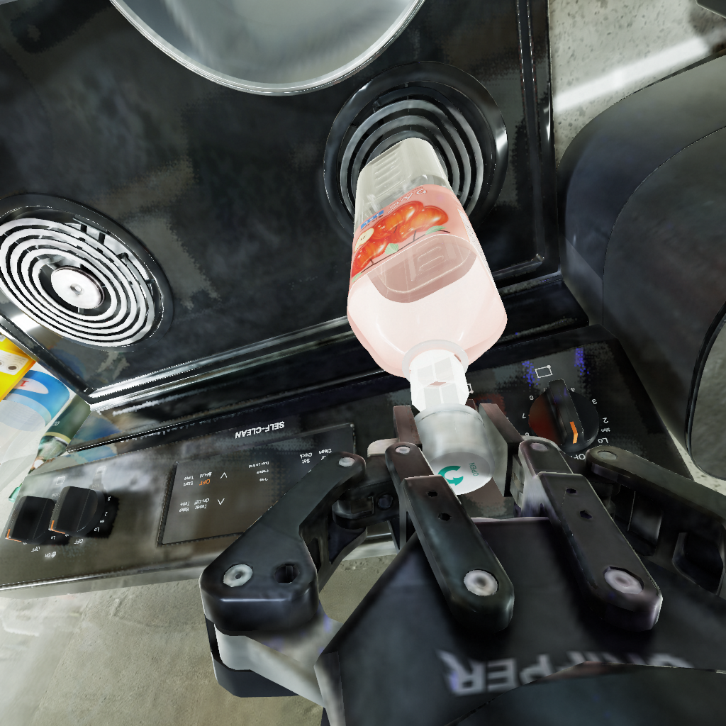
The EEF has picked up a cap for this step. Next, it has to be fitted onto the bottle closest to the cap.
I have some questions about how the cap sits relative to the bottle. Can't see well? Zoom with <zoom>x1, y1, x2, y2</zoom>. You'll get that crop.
<zoom>380, 350, 520, 490</zoom>
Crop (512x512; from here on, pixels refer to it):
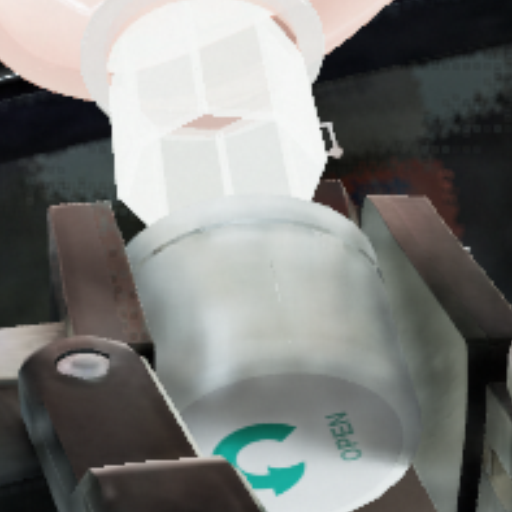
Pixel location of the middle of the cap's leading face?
[240, 286]
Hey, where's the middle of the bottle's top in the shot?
[219, 179]
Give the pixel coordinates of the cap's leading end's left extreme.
[106, 308]
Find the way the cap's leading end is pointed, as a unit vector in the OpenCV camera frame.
[-0.01, -0.62, 0.78]
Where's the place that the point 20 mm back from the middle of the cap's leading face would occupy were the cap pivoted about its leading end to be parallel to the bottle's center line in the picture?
[266, 436]
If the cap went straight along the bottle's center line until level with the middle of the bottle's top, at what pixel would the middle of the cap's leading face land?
[222, 177]
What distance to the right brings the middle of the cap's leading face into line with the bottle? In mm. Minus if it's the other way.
-0.4
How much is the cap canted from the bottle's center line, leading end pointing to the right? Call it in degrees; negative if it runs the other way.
-2.6
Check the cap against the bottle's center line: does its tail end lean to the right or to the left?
right
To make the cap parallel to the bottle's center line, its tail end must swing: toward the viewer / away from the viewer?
away
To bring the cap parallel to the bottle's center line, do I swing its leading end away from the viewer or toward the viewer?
toward
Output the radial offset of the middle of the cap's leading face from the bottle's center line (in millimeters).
0.5 mm
